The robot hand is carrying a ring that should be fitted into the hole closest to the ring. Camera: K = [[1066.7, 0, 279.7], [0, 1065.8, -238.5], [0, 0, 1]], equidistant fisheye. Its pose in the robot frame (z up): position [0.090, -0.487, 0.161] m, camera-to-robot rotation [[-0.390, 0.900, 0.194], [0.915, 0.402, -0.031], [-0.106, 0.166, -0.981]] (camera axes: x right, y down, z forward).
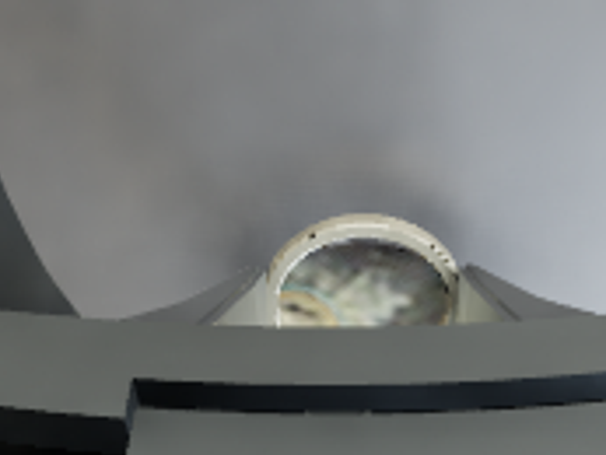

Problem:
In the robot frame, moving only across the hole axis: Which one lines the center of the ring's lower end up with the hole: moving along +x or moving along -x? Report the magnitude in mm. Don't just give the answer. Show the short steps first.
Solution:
Move right ≈ 0.5 mm, along [-0.38, 0.92, 0.00]
Move to the far side ≈ 8.0 mm, along [0.92, 0.38, 0.00]
x: 0.5 × -0.38 + 8.0 × 0.92 = 7.2 mm
So: 7.2 mm +x
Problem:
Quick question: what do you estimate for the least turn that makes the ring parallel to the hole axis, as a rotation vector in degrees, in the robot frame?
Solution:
[0, 6, 0]
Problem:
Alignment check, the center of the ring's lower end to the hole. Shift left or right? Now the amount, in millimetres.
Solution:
0.5 mm right
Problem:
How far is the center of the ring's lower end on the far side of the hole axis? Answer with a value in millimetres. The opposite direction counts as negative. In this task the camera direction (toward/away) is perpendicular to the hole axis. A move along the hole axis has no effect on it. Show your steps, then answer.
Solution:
Leading end at x=362, y=297, hole at x=364, y=317
Gap along the axis ≈ 4.9 mm
Pushed straight in, it lands at x=363, y=278
Its miss has a component of 38.2 px to the near side
Scale that way ≈ 4.77 px/mm
Offset = 38.2 / 4.77 = 8.0 mm
So: -8.0
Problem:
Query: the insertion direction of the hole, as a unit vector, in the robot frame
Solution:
[0.00, 0.00, -1.00]
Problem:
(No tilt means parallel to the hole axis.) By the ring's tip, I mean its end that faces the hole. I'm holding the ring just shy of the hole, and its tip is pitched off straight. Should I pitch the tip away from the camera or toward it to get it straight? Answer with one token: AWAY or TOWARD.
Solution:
TOWARD
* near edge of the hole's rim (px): x=369, y=242
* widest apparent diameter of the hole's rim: 190 px
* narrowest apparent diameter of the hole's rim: 141 px
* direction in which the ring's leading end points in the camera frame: [0.07, -0.07, 0.99]
